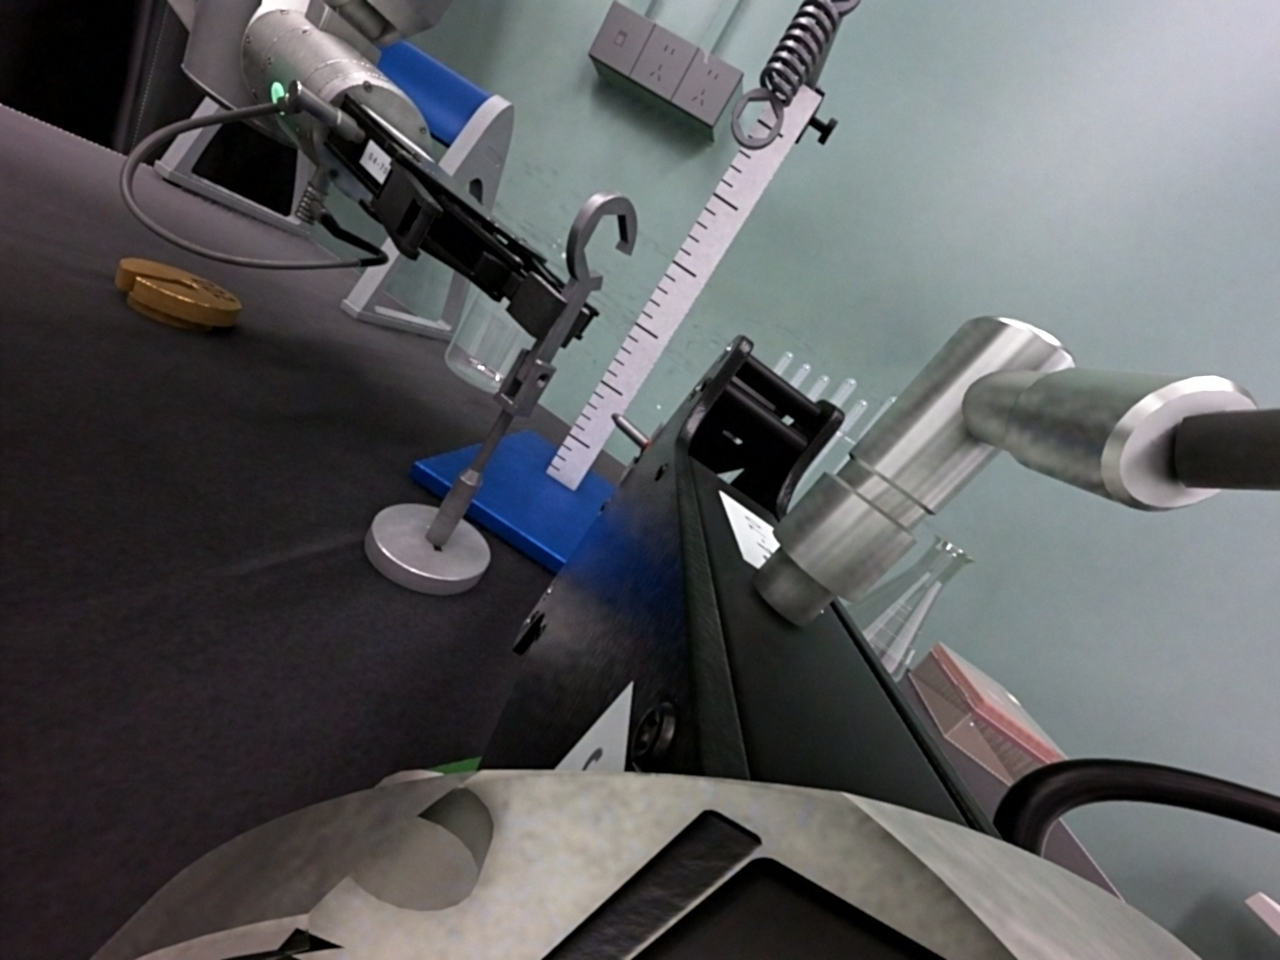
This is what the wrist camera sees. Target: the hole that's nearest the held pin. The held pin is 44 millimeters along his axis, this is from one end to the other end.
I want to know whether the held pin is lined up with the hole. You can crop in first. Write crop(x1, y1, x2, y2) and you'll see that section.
crop(490, 300, 690, 500)
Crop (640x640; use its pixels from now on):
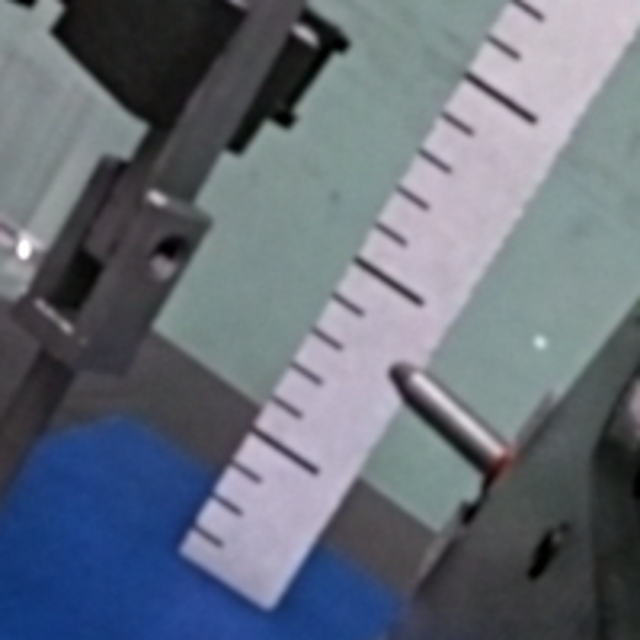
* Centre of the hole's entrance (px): (167, 256)
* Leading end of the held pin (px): (394, 368)
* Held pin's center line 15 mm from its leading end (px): (473, 439)
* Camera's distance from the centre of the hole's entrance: 19.4 cm
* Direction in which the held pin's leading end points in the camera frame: [-0.65, -0.63, 0.42]
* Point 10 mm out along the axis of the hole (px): (217, 298)
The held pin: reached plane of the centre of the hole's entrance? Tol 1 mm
No
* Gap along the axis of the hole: 37 mm
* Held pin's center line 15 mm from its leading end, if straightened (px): (483, 439)
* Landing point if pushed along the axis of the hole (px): (196, 207)
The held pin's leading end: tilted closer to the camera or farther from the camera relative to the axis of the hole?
Farther
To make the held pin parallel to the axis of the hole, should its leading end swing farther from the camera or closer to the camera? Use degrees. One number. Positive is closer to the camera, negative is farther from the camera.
8.4
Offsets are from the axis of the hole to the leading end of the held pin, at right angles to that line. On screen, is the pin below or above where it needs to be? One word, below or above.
above
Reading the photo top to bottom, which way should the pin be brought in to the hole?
Toward the bottom
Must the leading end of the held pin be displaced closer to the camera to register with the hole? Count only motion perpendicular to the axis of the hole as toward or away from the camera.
No
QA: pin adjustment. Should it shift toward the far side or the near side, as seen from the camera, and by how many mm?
Far side, 2 mm
